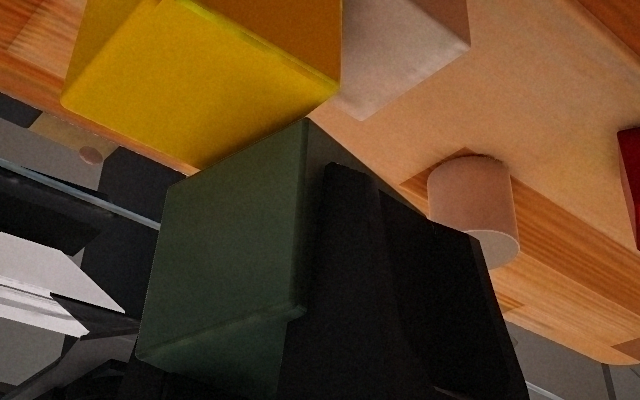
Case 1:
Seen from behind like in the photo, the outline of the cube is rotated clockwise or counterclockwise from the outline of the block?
clockwise
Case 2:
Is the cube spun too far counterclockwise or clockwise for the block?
Clockwise
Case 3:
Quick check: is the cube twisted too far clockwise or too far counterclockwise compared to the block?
clockwise
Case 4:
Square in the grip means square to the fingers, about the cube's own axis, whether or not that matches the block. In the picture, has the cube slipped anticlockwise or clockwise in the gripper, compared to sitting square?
clockwise
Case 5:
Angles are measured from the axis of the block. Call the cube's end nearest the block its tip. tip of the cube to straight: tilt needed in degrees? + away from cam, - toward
-2°
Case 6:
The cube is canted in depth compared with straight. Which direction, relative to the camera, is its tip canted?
Away from the camera
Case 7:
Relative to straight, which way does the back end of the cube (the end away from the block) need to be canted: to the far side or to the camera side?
Far side
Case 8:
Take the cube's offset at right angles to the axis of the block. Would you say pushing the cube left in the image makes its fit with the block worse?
Yes
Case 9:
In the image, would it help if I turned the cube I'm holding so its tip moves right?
No
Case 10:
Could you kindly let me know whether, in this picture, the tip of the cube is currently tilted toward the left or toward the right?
The tip is tilted toward the right.
